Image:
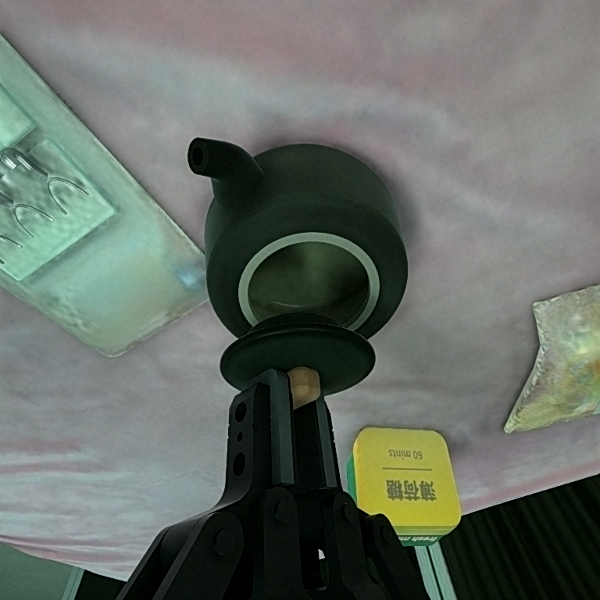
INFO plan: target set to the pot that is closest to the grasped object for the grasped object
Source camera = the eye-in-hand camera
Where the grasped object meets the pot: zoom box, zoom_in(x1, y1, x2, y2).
zoom_in(200, 150, 490, 440)
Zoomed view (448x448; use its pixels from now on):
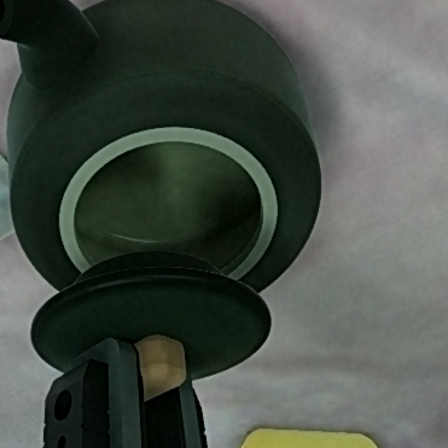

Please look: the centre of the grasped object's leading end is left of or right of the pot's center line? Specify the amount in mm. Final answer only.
left, 7 mm

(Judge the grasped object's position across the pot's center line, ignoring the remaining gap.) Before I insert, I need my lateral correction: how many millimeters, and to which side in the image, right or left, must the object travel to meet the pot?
7 mm, right

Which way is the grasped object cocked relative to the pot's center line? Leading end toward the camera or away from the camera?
toward

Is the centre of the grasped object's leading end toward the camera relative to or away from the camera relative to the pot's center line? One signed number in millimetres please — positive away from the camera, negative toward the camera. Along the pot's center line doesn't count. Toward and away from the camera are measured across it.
14

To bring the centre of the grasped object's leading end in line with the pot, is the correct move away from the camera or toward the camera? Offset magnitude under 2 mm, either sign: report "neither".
toward

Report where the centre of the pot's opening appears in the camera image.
(169, 226)

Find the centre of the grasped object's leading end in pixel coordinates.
(149, 295)

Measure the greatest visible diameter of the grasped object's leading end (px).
158 px

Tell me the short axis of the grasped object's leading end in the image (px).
81 px

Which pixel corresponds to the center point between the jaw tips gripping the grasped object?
(127, 390)

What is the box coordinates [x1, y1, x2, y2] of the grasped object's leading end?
[70, 250, 228, 332]

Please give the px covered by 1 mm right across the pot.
3.7

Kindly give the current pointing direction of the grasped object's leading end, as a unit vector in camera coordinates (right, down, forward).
[-0.06, -0.79, 0.61]

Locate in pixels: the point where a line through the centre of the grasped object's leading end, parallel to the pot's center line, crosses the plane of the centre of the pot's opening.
(147, 268)

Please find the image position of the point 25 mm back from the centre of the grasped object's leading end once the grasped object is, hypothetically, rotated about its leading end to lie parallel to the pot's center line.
(155, 372)
